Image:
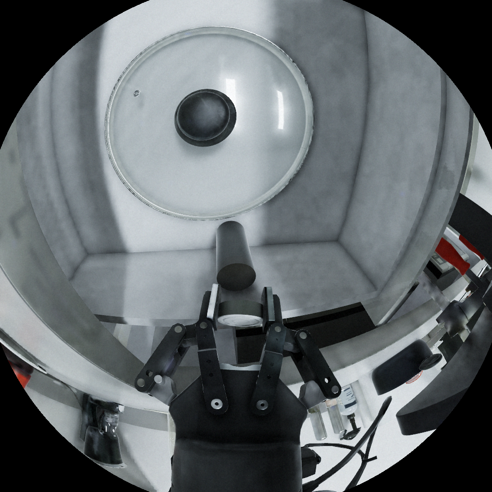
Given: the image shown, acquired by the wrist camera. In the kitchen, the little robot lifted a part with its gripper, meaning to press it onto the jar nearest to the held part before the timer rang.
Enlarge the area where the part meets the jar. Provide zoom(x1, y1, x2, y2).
zoom(160, 220, 270, 330)
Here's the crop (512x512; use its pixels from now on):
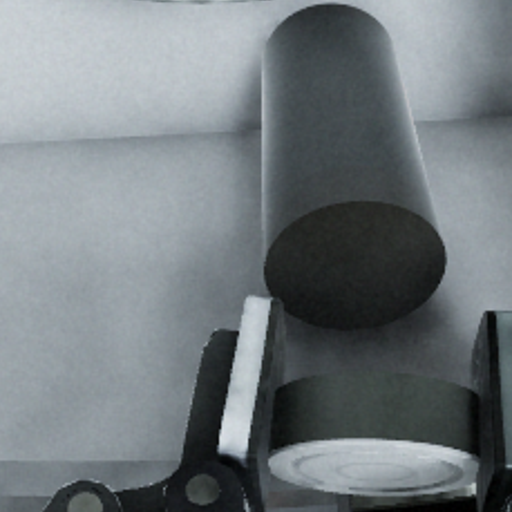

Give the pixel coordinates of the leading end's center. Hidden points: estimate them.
[377, 408]

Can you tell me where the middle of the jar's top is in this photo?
[355, 270]

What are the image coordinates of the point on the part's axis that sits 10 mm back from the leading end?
[376, 458]

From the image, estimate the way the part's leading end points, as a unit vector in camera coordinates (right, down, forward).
[0.02, -0.80, 0.61]

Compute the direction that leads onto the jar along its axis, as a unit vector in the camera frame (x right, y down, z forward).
[-0.14, -0.58, 0.80]

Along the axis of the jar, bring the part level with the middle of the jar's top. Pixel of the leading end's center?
[357, 270]

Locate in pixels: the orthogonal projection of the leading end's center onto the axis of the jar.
[375, 408]

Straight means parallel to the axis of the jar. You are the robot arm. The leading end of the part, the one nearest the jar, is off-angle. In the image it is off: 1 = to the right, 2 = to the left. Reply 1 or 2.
1

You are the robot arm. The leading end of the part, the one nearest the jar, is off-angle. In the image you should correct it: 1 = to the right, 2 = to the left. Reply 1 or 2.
2

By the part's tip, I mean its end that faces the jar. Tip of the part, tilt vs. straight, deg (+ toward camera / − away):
17°

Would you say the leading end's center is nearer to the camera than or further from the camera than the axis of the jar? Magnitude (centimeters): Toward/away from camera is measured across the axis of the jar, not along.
0.00 cm
